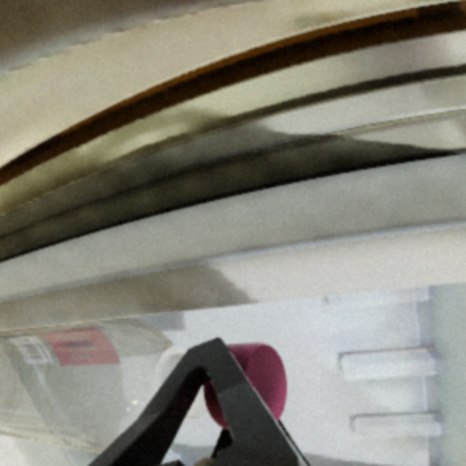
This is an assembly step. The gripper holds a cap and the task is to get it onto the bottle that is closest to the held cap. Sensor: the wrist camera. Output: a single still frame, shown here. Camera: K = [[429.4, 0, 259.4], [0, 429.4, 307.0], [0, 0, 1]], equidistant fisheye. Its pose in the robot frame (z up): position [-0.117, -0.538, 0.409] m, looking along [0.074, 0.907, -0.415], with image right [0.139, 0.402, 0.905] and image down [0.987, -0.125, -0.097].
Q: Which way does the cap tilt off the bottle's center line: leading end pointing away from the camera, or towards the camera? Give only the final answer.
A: away

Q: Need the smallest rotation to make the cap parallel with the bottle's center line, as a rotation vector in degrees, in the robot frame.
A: [-6, 2, 0]

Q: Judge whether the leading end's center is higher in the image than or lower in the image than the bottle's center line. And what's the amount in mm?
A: lower, 0.5 mm

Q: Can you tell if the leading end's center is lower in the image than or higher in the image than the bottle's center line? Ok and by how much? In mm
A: lower, 0.5 mm

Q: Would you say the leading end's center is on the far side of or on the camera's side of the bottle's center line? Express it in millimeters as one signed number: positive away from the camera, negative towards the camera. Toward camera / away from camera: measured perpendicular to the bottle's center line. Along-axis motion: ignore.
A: -2.0

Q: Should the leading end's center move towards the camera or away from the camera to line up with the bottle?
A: away

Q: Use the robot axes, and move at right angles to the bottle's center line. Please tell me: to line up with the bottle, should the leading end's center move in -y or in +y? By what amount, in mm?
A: +y, 2.1 mm
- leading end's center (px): [229, 386]
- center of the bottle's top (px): [197, 386]
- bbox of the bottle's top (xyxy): [177, 353, 213, 418]
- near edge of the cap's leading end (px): [202, 387]
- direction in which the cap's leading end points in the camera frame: [-0.85, 0.11, 0.51]
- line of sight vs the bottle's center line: 57°
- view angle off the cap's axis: 54°
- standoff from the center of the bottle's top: 15.3 mm
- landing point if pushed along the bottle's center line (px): [194, 387]
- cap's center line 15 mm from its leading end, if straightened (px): [267, 386]
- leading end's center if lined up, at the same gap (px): [232, 385]
